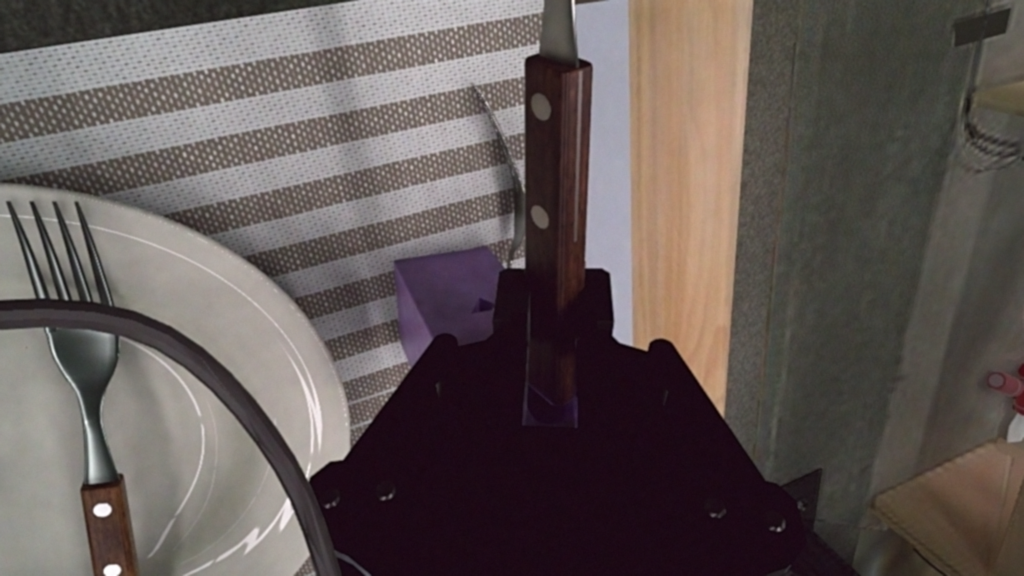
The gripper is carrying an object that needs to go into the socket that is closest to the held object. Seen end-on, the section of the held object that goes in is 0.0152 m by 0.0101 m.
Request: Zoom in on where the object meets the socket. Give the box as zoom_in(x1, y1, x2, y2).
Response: zoom_in(430, 160, 740, 470)
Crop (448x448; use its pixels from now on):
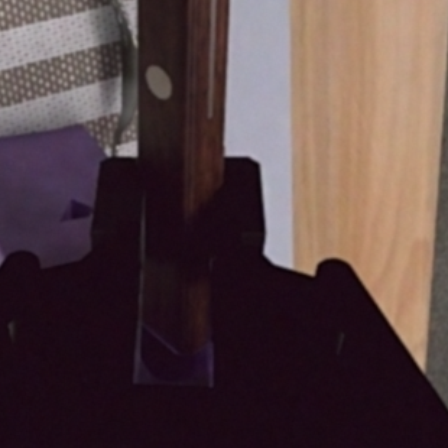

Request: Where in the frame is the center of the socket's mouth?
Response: [174, 347]

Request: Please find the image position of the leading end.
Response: [176, 334]

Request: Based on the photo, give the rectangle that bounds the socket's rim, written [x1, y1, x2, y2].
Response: [127, 317, 222, 381]

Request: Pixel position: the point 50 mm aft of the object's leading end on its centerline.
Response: [180, 121]

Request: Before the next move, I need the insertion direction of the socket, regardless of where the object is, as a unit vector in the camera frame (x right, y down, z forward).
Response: [0.00, 0.89, 0.45]

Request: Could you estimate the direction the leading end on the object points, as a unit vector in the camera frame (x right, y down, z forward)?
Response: [0.02, 0.80, 0.60]

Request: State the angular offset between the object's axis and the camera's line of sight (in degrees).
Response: 44°

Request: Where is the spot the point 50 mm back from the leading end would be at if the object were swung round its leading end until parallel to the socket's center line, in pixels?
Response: [183, 96]

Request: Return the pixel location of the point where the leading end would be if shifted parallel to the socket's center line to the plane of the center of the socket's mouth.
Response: [175, 348]

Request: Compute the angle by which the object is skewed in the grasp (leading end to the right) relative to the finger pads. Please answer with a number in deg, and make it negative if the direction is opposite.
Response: 0

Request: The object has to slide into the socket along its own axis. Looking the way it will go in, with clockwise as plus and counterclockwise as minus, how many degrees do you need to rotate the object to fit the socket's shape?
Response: +19°

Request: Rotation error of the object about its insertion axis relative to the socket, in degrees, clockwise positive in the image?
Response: -19

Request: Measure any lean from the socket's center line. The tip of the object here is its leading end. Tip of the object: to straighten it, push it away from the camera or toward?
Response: Toward

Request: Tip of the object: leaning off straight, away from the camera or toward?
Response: Away

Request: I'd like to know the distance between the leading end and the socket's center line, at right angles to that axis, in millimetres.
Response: 0.5 mm
